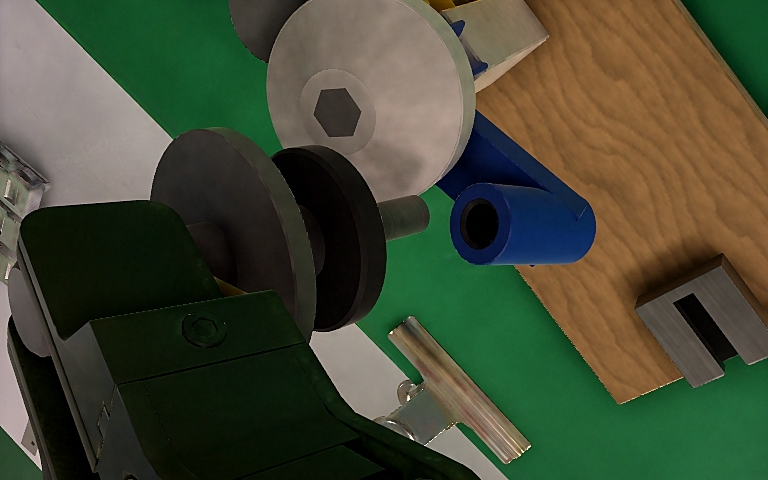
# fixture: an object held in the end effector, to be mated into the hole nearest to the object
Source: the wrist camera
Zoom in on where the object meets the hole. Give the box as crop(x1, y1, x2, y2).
crop(280, 60, 530, 310)
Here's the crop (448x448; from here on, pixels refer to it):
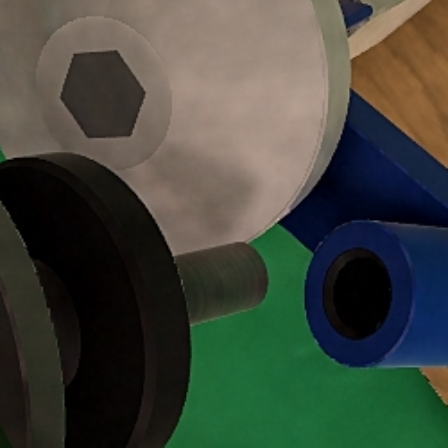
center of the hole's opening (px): [356, 293]
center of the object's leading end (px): [247, 274]
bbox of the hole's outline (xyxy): [328, 255, 386, 331]
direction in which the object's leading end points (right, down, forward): [0.72, -0.19, 0.67]
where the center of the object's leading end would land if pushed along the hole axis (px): [292, 275]
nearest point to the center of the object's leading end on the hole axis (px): [312, 292]
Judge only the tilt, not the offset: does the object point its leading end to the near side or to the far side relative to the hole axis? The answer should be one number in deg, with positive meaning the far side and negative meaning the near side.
1
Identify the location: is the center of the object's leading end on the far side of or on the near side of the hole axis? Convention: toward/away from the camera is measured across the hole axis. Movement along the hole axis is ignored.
far side
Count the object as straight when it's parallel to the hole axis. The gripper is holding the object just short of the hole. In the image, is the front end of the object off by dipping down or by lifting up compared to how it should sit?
up
